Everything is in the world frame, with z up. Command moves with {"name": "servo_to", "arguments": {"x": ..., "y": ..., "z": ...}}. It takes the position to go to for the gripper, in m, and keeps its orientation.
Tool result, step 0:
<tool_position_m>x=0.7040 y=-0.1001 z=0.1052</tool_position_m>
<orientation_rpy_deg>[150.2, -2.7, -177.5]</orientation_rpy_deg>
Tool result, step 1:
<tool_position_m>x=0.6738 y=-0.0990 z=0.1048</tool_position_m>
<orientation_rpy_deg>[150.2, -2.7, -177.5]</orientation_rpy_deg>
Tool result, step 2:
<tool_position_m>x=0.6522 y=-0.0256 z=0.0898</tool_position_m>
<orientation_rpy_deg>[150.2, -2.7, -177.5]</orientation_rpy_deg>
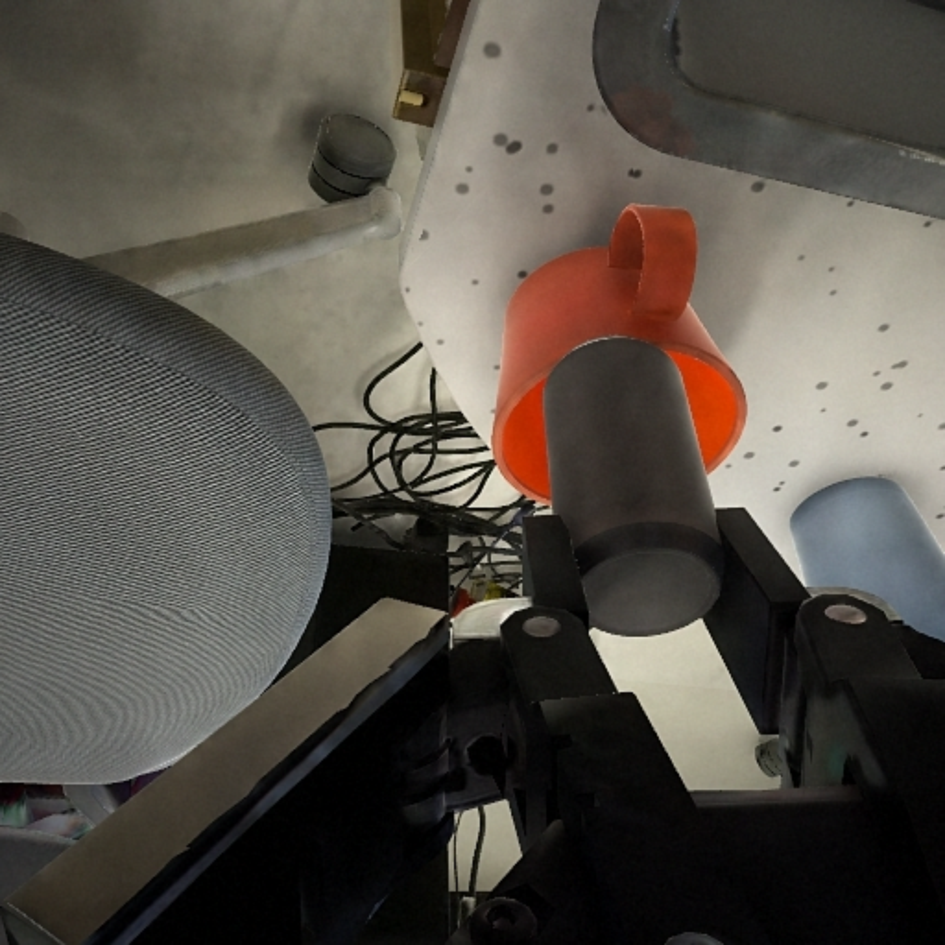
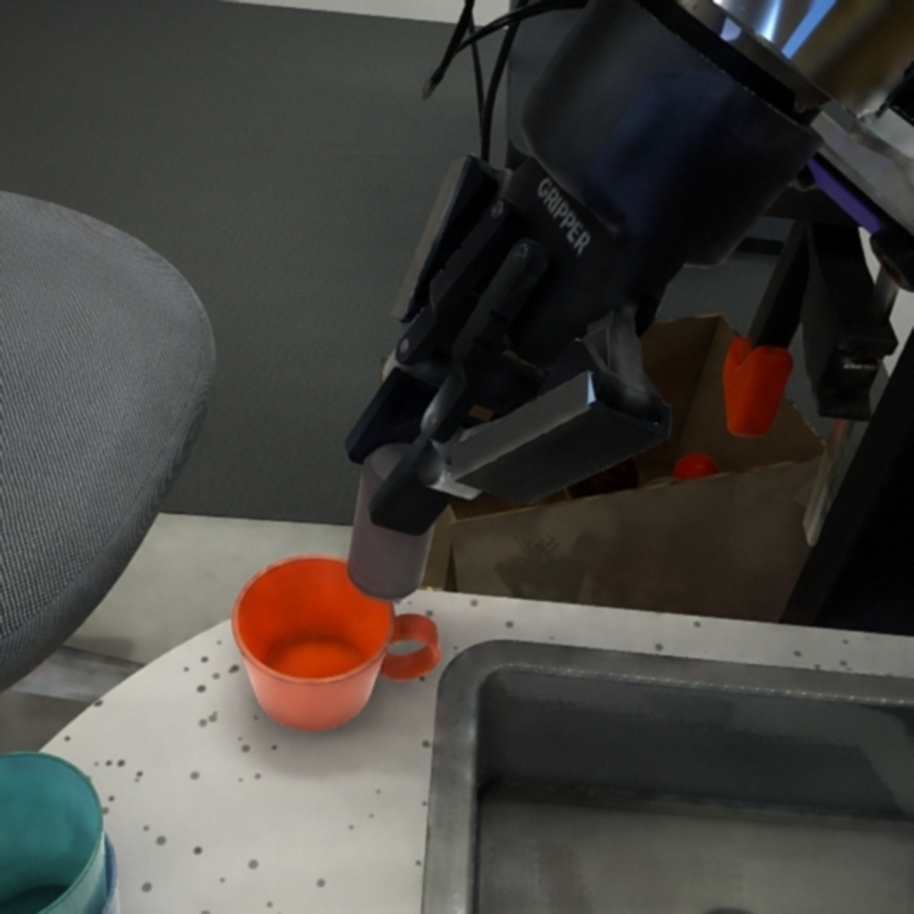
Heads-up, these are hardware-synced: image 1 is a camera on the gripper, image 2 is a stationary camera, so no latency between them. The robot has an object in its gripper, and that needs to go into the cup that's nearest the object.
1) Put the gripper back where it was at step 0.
{"name": "servo_to", "arguments": {"x": 0.7040, "y": -0.1001, "z": 0.1052}}
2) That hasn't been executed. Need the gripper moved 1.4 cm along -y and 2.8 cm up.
{"name": "servo_to", "arguments": {"x": 0.6522, "y": -0.0396, "z": 0.1178}}
